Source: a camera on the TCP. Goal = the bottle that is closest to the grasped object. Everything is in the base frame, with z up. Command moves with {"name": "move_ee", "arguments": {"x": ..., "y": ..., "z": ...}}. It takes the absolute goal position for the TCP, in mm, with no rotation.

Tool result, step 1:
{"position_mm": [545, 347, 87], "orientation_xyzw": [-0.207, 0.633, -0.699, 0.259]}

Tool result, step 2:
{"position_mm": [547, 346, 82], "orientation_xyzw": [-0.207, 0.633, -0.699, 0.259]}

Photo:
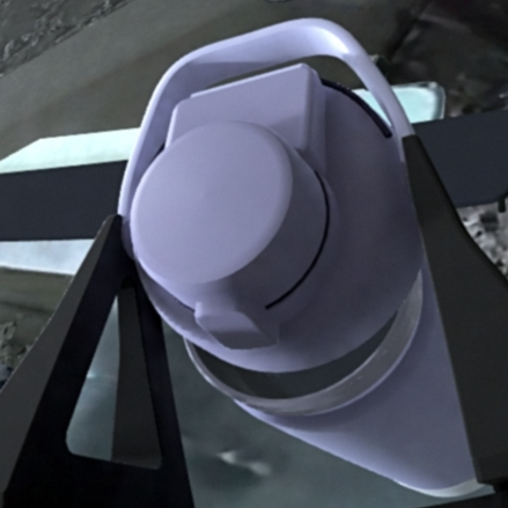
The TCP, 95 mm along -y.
{"name": "move_ee", "arguments": {"x": 547, "y": 251, "z": 82}}
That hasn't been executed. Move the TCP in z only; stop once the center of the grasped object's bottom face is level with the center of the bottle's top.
{"name": "move_ee", "arguments": {"x": 547, "y": 346, "z": 76}}
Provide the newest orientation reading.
[-0.207, 0.633, -0.699, 0.259]
